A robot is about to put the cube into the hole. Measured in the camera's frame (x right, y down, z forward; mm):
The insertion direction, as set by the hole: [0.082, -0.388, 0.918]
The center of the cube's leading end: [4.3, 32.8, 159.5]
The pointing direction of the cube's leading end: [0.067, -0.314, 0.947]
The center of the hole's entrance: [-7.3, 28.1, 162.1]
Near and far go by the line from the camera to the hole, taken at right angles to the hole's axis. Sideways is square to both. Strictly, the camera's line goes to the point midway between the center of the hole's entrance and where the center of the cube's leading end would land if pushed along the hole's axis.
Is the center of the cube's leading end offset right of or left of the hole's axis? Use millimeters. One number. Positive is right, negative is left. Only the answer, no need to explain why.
12.2
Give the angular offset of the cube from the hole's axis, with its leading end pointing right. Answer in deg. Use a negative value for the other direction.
0
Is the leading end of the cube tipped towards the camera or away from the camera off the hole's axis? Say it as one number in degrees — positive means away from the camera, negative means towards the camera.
5
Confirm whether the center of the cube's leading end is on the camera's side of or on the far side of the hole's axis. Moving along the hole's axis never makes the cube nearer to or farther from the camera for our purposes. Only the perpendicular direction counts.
far side
